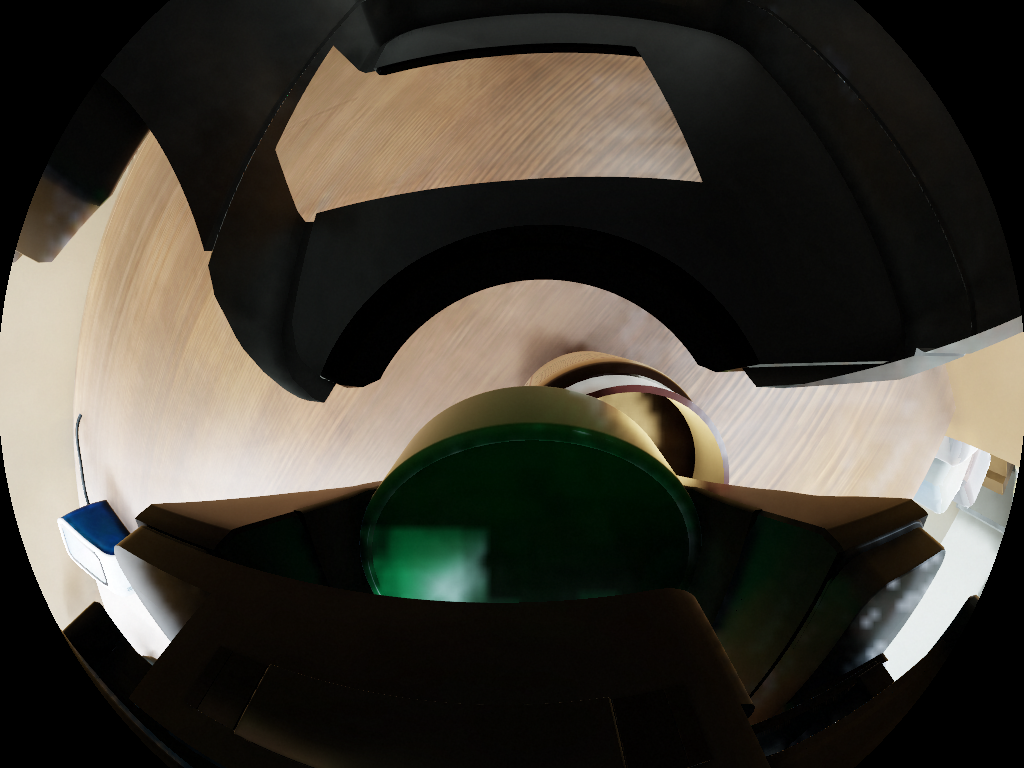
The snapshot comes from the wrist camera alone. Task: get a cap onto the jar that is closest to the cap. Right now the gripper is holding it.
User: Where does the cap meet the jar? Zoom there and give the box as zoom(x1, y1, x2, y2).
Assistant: zoom(280, 188, 860, 768)
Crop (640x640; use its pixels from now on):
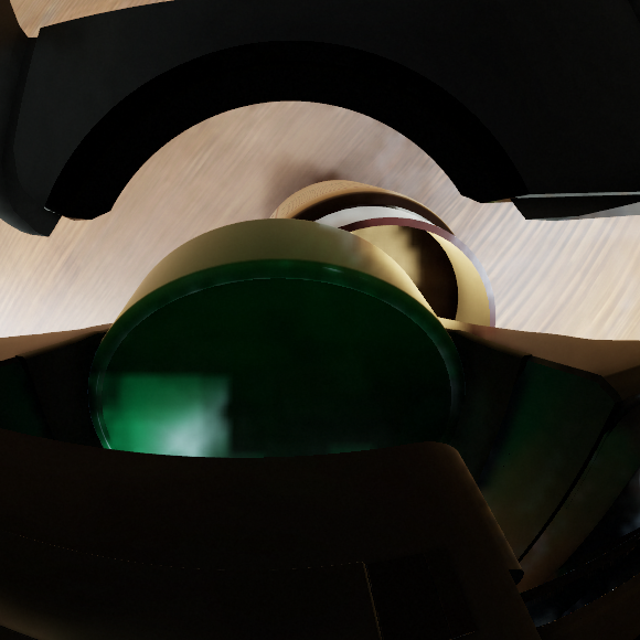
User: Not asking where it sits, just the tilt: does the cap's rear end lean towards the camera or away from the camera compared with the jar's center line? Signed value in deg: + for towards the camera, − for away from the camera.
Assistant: -6
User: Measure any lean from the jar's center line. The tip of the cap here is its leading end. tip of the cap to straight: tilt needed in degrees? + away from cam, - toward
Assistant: +6°
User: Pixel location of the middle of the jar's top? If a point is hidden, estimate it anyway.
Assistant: [380, 346]
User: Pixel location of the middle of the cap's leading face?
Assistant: [276, 372]
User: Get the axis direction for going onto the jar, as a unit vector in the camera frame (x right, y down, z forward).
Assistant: [0.07, -0.15, 0.99]
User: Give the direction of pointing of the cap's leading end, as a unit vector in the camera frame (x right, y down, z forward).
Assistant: [0.05, -0.24, 0.97]
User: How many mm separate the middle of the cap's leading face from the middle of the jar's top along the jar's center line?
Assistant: 6 mm
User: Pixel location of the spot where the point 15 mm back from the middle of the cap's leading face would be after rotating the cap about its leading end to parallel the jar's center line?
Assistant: [274, 414]
